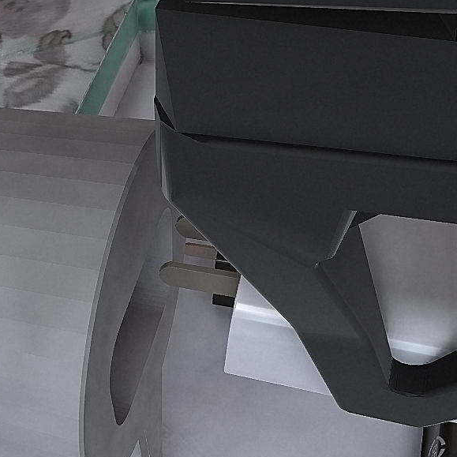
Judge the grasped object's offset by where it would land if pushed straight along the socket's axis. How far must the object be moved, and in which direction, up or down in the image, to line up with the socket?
15 mm down
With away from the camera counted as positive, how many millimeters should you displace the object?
4 mm
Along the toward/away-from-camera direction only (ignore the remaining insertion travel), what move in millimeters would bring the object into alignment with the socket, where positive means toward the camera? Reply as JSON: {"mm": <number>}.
{"mm": -4}
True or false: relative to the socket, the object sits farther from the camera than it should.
False
